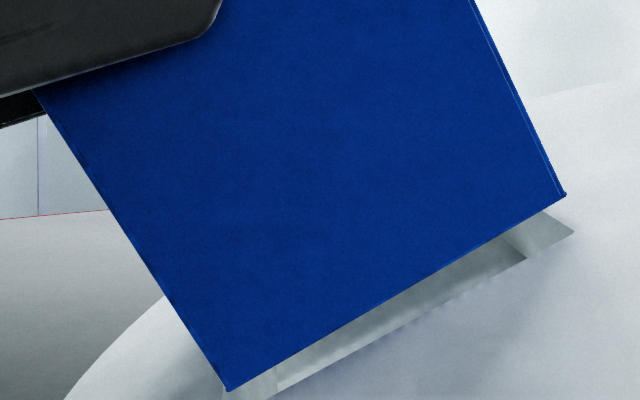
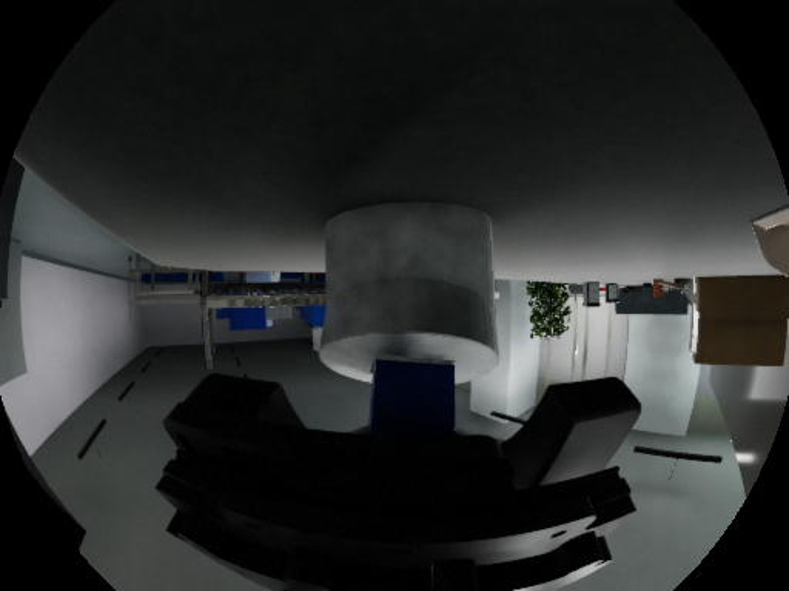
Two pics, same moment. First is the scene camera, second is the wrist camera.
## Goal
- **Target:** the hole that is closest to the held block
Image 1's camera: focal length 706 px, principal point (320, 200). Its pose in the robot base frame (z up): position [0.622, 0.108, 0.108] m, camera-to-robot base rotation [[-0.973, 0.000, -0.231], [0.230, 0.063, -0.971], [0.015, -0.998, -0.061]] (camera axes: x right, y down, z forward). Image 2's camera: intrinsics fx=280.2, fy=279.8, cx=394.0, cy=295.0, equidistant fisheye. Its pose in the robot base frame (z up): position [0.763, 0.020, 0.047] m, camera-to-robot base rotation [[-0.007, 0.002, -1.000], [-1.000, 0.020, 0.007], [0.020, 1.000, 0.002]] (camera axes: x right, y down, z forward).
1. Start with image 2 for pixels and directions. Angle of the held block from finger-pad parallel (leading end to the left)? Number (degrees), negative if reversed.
-1

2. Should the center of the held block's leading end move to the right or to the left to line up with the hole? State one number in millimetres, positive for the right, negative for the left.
-1

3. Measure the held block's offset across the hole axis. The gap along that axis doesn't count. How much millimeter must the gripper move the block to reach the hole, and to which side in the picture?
1 mm to the left

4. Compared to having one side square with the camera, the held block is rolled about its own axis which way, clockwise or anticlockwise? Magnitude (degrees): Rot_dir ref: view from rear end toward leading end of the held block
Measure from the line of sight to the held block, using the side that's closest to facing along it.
10 degrees clockwise

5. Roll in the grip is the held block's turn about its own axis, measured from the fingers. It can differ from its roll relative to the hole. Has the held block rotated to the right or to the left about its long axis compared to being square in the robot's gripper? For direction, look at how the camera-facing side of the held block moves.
right

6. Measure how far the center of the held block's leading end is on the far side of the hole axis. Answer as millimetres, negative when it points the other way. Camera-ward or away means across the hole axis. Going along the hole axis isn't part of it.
1

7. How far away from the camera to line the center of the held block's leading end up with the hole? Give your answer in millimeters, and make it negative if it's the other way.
-1

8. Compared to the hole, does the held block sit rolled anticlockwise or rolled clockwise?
anticlockwise

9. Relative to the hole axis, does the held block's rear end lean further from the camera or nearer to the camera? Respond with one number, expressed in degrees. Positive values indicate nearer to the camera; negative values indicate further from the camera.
0

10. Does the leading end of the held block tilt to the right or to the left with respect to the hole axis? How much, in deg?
1 degree left

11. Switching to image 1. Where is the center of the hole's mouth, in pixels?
(365, 264)

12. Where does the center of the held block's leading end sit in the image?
(360, 245)

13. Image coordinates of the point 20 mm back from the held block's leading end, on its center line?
(292, 122)

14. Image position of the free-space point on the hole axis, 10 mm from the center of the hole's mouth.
(332, 205)

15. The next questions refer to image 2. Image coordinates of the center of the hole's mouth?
(408, 368)

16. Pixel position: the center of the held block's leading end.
(409, 372)

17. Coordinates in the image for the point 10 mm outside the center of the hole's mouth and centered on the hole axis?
(407, 383)

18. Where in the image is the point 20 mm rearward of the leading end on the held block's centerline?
(408, 404)

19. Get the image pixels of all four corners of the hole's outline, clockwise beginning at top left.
(377, 352), (456, 361), (431, 379), (368, 373)

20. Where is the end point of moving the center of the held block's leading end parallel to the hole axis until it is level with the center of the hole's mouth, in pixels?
(409, 368)

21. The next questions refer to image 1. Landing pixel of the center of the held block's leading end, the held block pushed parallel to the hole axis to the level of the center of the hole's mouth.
(369, 260)
